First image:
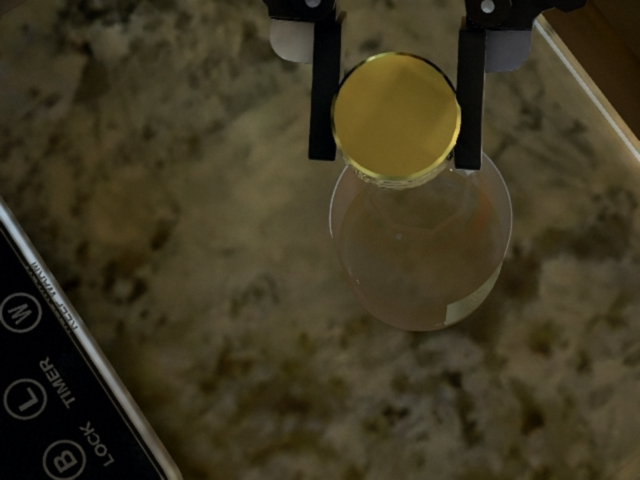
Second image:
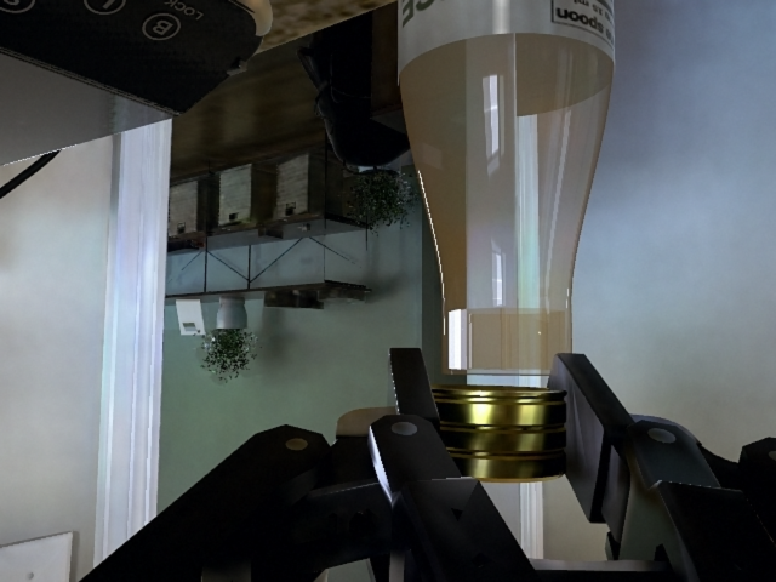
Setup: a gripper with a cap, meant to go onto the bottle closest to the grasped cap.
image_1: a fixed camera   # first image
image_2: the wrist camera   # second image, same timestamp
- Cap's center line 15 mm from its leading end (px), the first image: (395, 117)

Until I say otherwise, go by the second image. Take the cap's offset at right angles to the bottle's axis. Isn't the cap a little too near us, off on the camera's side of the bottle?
Yes
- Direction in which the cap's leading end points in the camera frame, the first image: [0.06, 0.11, 0.99]
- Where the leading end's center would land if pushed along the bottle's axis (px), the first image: (397, 128)
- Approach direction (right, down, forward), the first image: [0.04, 0.11, 0.99]
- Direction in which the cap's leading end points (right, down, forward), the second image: [0.02, -1.00, 0.10]
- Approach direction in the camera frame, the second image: [0.01, -1.00, 0.10]

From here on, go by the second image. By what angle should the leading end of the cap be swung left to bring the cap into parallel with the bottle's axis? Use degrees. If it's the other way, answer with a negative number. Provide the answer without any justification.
1
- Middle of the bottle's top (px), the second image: (506, 374)
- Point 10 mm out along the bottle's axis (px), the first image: (420, 177)
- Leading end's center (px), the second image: (489, 387)
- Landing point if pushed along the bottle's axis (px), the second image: (489, 375)
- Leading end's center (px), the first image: (397, 126)
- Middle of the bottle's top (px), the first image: (420, 183)

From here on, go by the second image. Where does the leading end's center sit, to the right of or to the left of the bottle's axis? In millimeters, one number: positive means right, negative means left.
-4
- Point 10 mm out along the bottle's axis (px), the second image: (506, 414)
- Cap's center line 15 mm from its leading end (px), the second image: (489, 454)
